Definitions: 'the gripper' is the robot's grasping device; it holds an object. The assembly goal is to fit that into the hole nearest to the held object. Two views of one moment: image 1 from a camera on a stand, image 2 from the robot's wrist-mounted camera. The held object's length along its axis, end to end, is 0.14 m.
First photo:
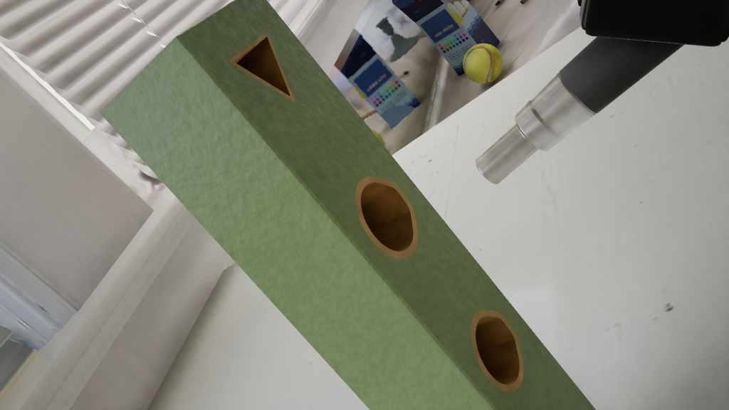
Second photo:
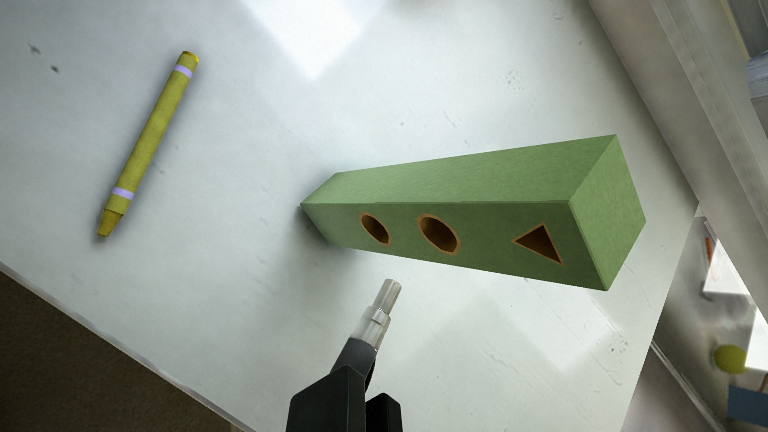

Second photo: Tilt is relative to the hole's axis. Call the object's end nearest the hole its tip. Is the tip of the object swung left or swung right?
It's swung left.
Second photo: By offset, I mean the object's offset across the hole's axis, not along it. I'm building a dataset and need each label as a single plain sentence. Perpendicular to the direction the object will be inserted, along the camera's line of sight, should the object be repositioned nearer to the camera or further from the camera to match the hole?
It should be repositioned nearer to the camera.
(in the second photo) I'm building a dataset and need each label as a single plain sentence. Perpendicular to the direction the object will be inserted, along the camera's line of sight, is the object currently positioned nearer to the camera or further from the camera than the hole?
It is positioned further from the camera.
